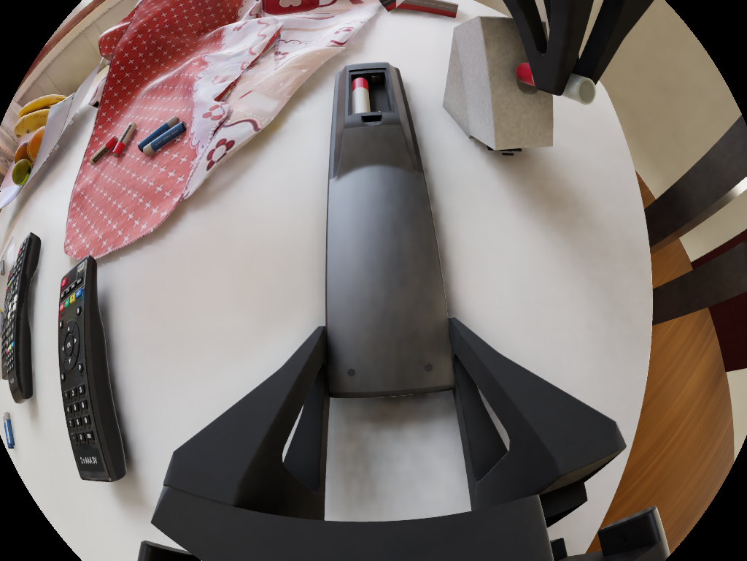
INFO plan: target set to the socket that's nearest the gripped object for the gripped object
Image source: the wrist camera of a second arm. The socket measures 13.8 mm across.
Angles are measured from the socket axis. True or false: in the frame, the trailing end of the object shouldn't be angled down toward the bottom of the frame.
True
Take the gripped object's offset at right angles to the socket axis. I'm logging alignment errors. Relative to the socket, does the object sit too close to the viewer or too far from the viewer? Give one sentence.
It sits too close to the viewer.
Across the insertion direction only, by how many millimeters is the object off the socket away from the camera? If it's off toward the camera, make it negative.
-3.2 mm
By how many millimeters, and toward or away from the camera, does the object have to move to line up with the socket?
3.2 mm away from the camera.
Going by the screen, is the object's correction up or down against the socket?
The correction is down on the screen.
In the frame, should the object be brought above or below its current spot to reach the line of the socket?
Below
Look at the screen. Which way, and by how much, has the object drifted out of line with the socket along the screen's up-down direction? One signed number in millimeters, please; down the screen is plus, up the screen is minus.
-4.3 mm
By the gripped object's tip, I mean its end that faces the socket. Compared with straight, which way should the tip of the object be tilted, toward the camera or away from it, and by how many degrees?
Away from the camera, 2°
